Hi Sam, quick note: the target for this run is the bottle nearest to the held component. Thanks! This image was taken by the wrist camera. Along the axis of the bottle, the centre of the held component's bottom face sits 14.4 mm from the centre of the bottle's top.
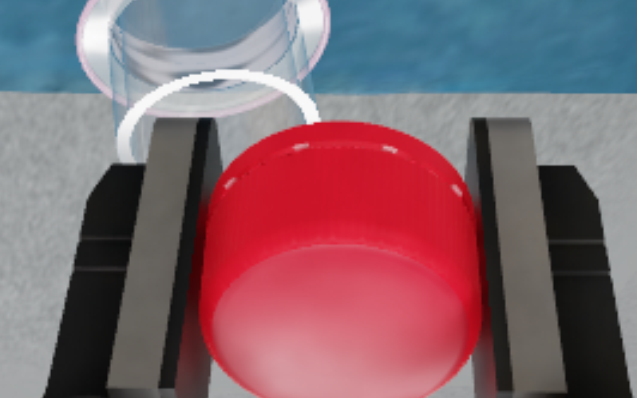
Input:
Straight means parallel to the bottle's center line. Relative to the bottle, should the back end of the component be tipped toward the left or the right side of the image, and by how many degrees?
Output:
Toward the right side, 9 degrees
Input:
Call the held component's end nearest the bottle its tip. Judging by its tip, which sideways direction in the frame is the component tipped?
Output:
Right
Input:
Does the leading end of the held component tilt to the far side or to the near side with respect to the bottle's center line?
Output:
Far side
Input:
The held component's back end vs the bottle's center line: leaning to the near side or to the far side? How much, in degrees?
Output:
Near side, 13°
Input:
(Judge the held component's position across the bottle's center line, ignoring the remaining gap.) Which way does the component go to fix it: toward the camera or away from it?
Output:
Toward the camera, 1.1 mm.
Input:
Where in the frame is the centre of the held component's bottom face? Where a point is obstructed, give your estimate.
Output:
(341, 222)
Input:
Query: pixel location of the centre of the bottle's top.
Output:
(219, 137)
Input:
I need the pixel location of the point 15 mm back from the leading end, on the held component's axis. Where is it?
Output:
(340, 322)
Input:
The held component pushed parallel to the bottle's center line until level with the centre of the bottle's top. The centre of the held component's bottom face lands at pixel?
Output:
(321, 125)
